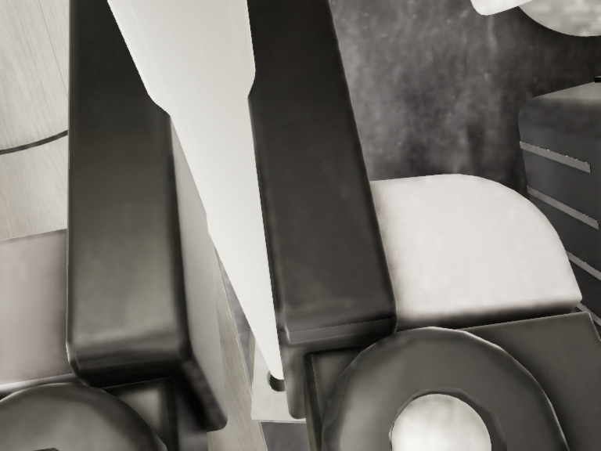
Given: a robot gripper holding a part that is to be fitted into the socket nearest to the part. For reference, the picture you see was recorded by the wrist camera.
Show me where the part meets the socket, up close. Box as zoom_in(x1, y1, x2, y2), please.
zoom_in(240, 320, 340, 420)
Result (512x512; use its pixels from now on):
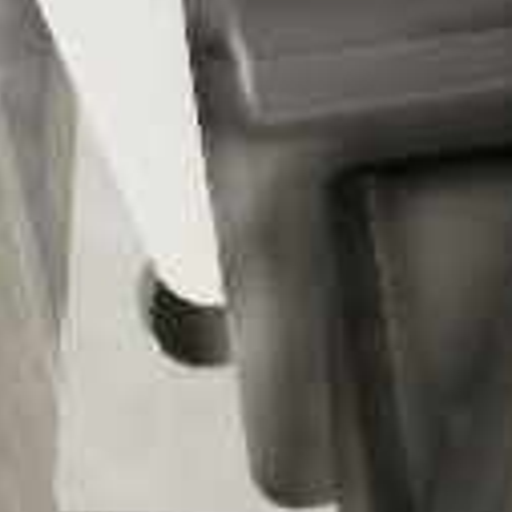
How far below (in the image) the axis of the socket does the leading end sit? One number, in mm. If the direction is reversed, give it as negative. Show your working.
Leading end at (210, 242), socket at (207, 296)
Gap along the axis ≈ 16.2 mm
Pushed straight in, it lands at (222, 265)
Its miss has a component of 30.9 px up in the image
Scale that way ≈ 14.95 px/mm
Offset = 30.9 / 14.95 = 2.1 mm
=> -2.1
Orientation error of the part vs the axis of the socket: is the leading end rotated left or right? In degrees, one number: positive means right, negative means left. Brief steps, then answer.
Leading end at (210, 242)
50 mm back along its center line: (179, 130)
If it were straight, that would be at (161, 144)
The difference has a component of 17.9 px right
At about 19.91 px/mm, that's 17.9 / 19.91 = 0.9 mm
Its rear end leans asin(0.9 / 50) = 1° that way, so its leading end points left
=> -1
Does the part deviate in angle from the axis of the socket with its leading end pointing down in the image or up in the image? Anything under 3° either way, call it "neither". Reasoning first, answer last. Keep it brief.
Leading end at (210, 242)
50 mm back along its center line: (179, 130)
If it were straight, that would be at (161, 144)
The difference has a component of 14.0 px up in the image
At about 20.1 px/mm, that's 14.0 / 20.1 = 0.7 mm
Its rear end leans asin(0.7 / 50) = 1° that way, so its leading end points down in the image
=> neither
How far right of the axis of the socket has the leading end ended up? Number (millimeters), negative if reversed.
1.0
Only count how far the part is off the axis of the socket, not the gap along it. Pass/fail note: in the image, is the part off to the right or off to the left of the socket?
Off to the right
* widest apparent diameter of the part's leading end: 124 px
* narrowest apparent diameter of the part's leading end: 121 px
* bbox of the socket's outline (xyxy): [137, 225, 276, 368]
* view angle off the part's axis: 7°
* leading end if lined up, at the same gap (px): (194, 275)
